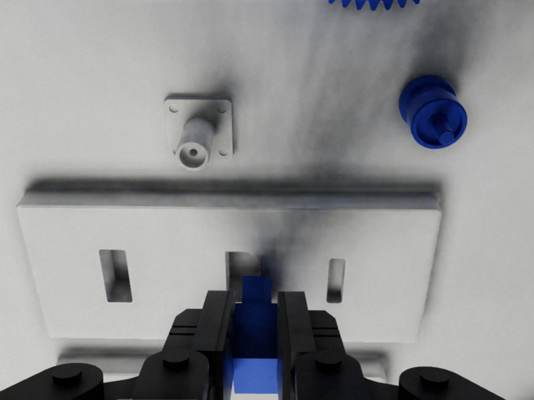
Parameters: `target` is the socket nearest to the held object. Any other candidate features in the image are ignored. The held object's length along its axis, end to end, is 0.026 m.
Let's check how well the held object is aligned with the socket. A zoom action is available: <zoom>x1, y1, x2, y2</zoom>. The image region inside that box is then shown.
<zoom>160, 180, 380, 400</zoom>
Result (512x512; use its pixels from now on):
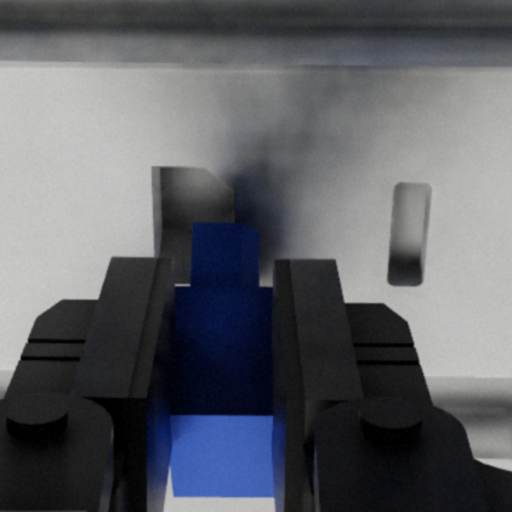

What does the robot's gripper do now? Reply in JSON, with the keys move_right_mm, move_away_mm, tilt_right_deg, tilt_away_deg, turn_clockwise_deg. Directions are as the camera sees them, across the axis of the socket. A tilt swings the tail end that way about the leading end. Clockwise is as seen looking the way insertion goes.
{"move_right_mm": -4.4, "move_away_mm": -2.5, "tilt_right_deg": -1, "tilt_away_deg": -17, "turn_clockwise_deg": 0}
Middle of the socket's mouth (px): [193, 227]
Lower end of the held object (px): [227, 259]
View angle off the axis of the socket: 38.8 deg
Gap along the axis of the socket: 2.9 mm
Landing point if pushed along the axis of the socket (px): [228, 245]
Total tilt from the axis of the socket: 17.2 deg
